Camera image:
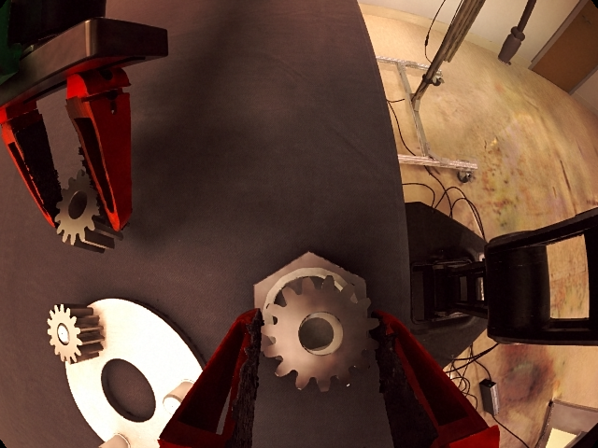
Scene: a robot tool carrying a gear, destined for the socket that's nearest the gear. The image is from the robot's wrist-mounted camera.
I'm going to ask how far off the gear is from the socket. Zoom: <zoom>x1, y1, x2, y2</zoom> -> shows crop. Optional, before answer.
<zoom>220, 238, 430, 448</zoom>
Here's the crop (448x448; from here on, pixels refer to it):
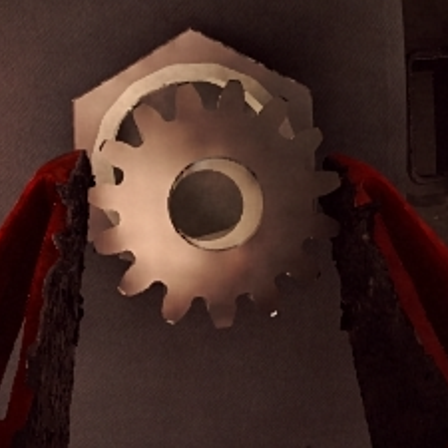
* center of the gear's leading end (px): (206, 205)
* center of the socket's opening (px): (196, 165)
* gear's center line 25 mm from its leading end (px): (216, 203)
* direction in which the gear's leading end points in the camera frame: [0.00, 0.43, 0.90]
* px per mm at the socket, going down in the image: 4.0

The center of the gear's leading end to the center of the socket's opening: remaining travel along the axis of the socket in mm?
Hard to tell from nearly end-on: roughly 9 to 23 mm. A look from the side would help.
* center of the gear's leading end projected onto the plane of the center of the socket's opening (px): (199, 191)
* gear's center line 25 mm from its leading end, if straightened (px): (221, 231)

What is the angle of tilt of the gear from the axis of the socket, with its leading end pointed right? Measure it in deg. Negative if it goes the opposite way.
1

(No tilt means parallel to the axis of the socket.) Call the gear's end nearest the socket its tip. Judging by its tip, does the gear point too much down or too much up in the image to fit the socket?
down

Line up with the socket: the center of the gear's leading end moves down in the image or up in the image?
up

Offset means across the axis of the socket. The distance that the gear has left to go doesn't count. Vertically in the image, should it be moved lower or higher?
Higher
